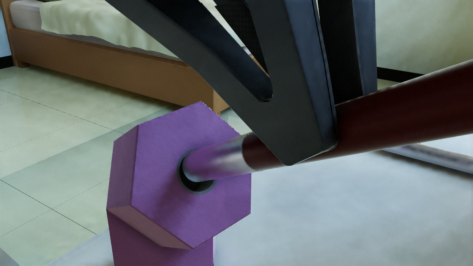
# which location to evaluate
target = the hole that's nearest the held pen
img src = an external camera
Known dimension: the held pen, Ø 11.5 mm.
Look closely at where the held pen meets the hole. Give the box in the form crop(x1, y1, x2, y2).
crop(140, 100, 260, 220)
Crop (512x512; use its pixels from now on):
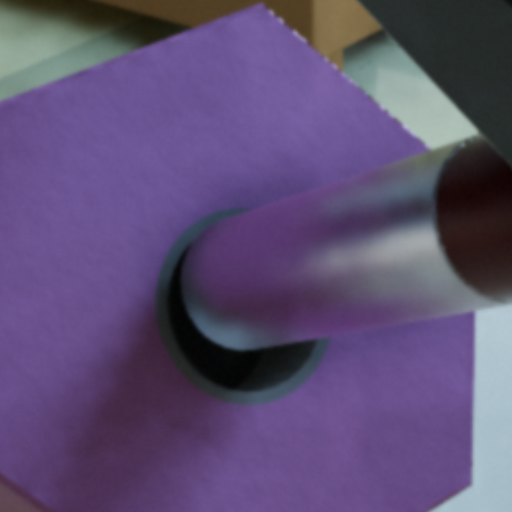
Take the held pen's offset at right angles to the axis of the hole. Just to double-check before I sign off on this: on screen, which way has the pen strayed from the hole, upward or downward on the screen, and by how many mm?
Upward, 2.0 mm
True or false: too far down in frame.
False
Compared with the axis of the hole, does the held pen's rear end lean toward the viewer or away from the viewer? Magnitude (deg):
0°
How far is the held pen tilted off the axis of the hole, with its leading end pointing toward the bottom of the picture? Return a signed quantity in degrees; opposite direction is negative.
-1
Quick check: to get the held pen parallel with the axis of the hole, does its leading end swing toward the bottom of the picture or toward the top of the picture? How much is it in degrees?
Down, 1°
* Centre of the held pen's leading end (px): [239, 284]
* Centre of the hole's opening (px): [247, 305]
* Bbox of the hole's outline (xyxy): [168, 221, 321, 391]
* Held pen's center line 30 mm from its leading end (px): [418, 239]
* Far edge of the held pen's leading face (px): [295, 268]
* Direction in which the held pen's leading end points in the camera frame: [-0.52, 0.18, 0.84]
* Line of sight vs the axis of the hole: 27°
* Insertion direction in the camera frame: [-0.52, 0.20, 0.83]
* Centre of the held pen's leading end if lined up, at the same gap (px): [248, 305]
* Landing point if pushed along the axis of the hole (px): [237, 284]
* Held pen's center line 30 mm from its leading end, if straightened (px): [418, 231]
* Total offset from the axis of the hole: 2.0 mm
